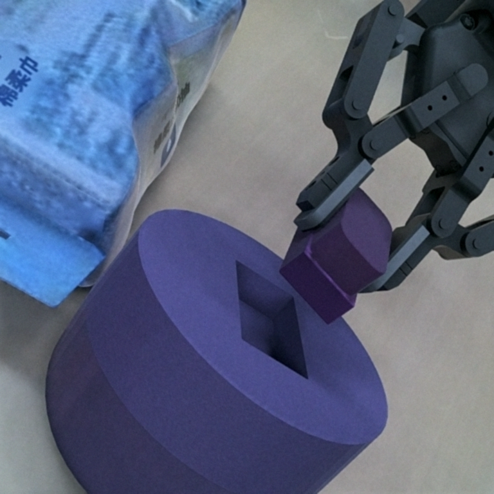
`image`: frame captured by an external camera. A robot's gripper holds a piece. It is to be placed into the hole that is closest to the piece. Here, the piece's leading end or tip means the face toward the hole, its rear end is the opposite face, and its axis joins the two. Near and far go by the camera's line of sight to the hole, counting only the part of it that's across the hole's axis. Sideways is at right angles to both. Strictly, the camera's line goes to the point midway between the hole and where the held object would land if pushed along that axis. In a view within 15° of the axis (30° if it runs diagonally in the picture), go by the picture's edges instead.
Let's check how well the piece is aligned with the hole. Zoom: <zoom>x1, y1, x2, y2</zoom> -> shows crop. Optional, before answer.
<zoom>140, 180, 420, 460</zoom>
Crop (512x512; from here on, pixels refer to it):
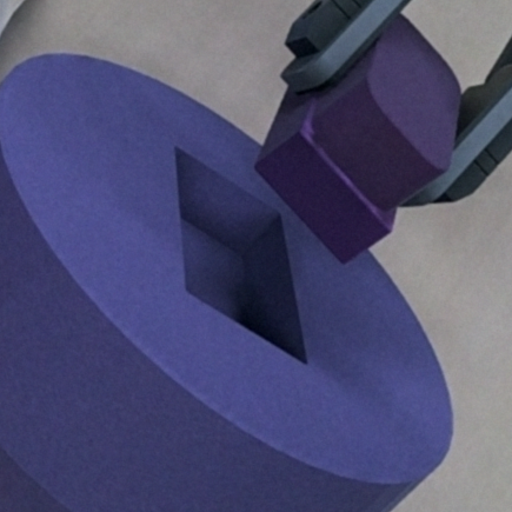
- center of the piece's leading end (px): (317, 160)
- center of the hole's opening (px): (237, 248)
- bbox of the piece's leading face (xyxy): [250, 66, 374, 267]
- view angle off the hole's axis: 66.7°
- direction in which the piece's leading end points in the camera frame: [-0.71, 0.57, 0.42]
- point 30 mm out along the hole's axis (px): (313, 164)
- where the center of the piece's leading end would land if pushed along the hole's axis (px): (241, 244)

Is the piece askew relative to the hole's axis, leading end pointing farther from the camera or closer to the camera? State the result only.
farther

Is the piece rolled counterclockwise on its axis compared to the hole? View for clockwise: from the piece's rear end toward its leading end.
no

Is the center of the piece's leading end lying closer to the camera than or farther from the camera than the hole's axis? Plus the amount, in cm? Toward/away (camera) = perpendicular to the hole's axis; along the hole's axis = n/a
0.39 cm farther

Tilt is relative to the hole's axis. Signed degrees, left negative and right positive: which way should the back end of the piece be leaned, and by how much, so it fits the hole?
-10.0°

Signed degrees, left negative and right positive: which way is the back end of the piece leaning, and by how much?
+10.0°
